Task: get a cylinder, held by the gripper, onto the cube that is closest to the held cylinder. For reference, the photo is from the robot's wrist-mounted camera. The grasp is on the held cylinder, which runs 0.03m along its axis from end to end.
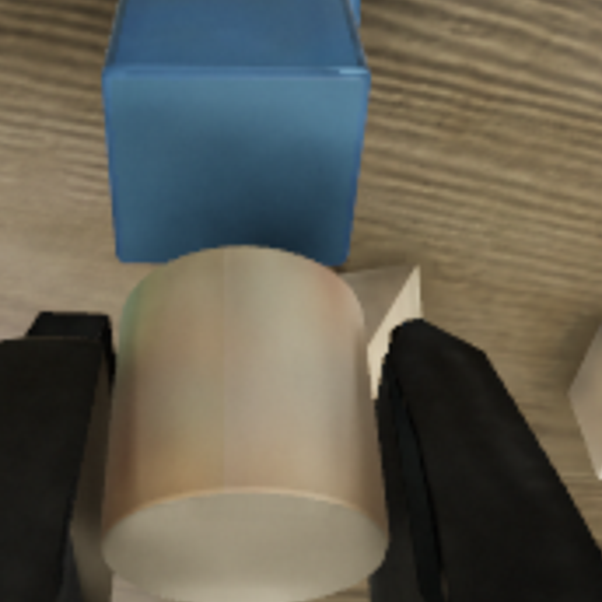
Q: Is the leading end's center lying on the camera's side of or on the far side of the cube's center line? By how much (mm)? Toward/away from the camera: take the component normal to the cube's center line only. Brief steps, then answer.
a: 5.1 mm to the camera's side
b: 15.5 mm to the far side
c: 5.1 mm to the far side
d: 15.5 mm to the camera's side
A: Leading end at (241, 327), cube at (234, 177)
Gap along the axis ≈ 9.0 mm
Pushed straight on, it lands at (240, 275)
Its miss has a component of 98.4 px away from the camera
Scale that way ≈ 6.35 px/mm
Offset = 98.4 / 6.35 = 15.5 mm
Final answer: b
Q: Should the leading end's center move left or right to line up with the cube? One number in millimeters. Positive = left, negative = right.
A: 0.4
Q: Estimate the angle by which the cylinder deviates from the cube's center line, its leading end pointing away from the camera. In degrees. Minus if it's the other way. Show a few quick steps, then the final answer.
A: If it were straight, the cylinder would be seen about 47° from end-on
It's seen about 51° from end-on
Its tail end leans 51 - 47 = 4° away from the camera, so its leading end points towards the camera
Final answer: -4
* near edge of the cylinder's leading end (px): (239, 243)
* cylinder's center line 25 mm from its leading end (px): (244, 517)
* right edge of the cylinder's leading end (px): (362, 324)
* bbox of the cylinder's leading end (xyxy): [120, 243, 362, 395]
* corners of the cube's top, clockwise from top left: (98, 67), (375, 71), (348, 269), (114, 268)
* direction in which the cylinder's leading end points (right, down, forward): [-0.04, -0.69, 0.73]
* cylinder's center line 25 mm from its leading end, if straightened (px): (248, 507)
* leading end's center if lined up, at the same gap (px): (235, 227)
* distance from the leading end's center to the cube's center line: 15.5 mm
